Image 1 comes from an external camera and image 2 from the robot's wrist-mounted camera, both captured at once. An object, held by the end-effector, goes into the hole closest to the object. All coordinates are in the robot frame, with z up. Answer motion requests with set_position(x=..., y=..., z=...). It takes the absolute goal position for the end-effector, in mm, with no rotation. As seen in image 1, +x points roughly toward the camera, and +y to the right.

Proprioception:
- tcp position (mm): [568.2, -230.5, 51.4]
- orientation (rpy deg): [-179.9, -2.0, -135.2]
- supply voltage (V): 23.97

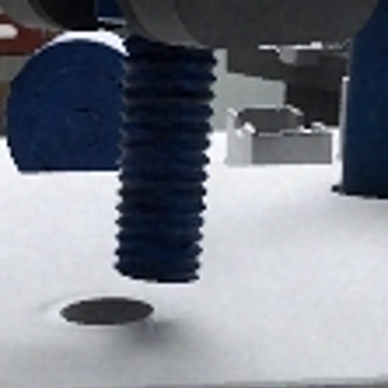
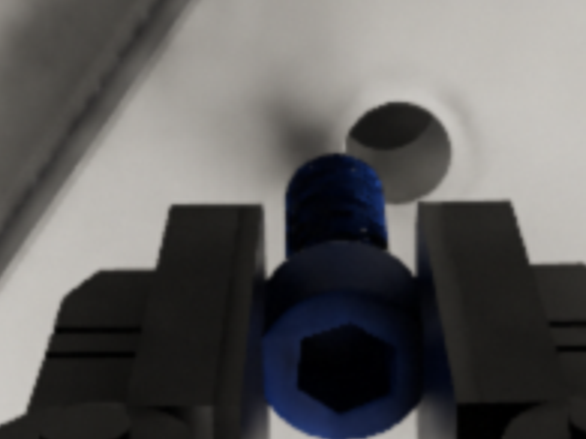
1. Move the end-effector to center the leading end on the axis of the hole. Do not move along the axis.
set_position(x=565.7, y=-235.9, z=51.4)
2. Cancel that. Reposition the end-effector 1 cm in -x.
set_position(x=558.2, y=-230.5, z=51.4)
